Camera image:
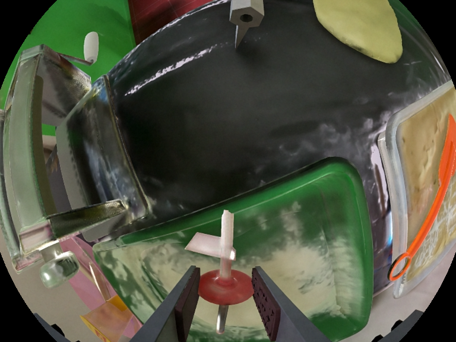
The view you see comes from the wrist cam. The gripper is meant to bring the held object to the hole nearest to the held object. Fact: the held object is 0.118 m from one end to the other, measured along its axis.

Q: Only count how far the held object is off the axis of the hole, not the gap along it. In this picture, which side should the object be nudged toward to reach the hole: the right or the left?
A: It should be nudged toward the right.
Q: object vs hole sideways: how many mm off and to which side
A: 5.9 mm, left
